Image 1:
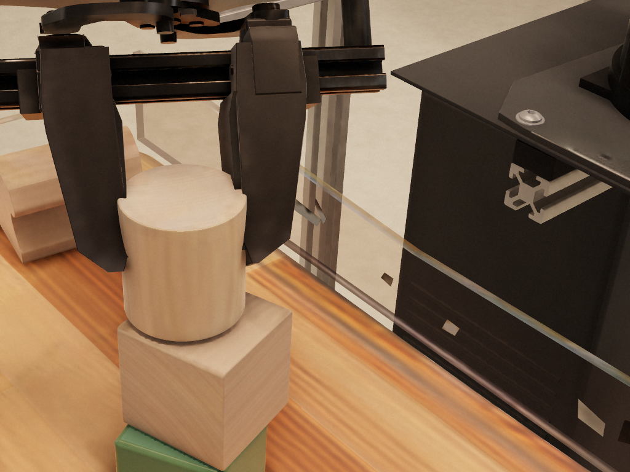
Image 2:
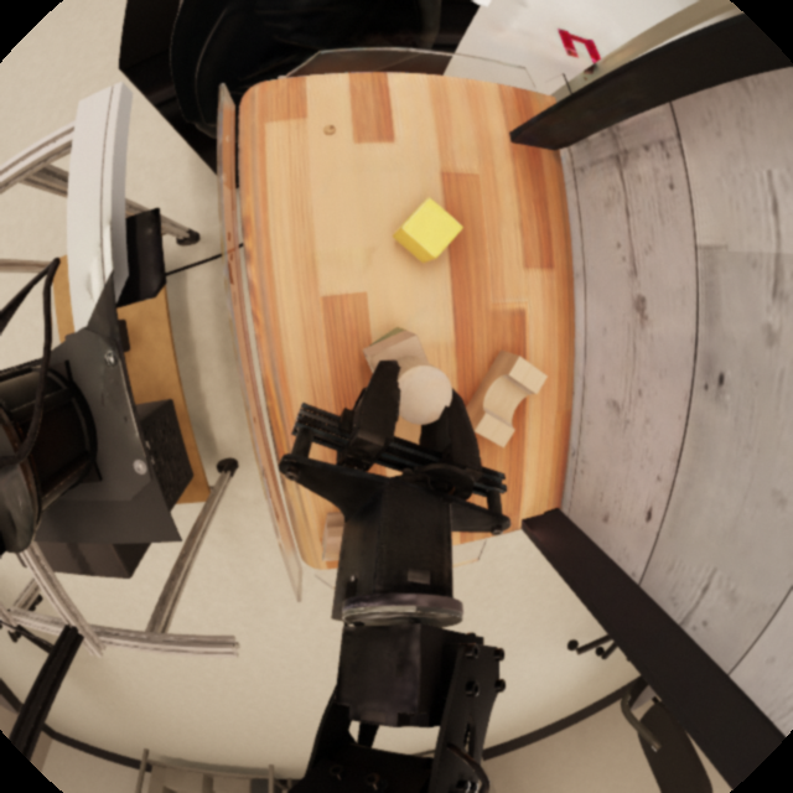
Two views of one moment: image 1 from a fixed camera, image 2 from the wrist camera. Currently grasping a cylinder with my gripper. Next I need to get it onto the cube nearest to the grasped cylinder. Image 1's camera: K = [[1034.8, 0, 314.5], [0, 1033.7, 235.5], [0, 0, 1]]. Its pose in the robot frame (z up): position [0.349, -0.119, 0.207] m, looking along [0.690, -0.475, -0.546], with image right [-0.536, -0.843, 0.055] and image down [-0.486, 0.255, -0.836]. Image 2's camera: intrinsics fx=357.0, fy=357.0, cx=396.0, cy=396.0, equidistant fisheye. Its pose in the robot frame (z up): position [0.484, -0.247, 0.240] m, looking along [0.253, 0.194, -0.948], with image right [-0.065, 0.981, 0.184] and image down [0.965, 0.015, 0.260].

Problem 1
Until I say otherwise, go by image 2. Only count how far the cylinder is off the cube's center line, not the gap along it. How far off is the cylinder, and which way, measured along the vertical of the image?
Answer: 5.6 mm toward the bottom

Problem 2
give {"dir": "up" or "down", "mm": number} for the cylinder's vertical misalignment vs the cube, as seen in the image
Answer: {"dir": "down", "mm": 5.6}

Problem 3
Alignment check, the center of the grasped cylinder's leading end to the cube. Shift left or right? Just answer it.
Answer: Left

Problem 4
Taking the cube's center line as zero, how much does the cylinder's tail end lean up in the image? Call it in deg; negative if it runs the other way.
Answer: 0

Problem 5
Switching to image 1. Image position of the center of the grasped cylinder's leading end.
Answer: [185, 304]

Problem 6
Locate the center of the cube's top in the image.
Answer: [206, 317]

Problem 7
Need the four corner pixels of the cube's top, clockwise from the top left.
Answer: [115, 326], [191, 266], [294, 308], [223, 375]

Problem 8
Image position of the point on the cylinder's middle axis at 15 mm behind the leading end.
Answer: [183, 251]

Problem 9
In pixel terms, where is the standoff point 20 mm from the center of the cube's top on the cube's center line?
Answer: [206, 246]

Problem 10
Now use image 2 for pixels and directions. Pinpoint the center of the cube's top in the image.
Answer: [403, 370]

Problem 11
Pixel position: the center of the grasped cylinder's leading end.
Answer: [408, 381]

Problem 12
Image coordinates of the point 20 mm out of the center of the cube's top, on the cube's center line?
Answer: [412, 378]

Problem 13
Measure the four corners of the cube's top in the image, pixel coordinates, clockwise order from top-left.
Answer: [367, 356], [417, 334], [438, 384], [389, 406]

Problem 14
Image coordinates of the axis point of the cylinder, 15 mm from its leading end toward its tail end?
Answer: [415, 388]

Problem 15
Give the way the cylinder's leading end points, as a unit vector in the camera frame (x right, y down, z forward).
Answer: [-0.19, -0.26, 0.95]

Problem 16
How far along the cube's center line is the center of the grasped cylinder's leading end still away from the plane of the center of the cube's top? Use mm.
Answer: 1.2 mm

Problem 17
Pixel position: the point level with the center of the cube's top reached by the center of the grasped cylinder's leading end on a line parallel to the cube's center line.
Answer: [408, 380]

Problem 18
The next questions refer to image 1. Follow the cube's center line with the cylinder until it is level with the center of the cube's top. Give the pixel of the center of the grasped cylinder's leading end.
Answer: [185, 308]

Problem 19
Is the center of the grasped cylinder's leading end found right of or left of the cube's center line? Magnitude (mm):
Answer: Left, 4.9 mm

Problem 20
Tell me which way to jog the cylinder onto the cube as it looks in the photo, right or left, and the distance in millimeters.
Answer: Right, 4.9 millimeters
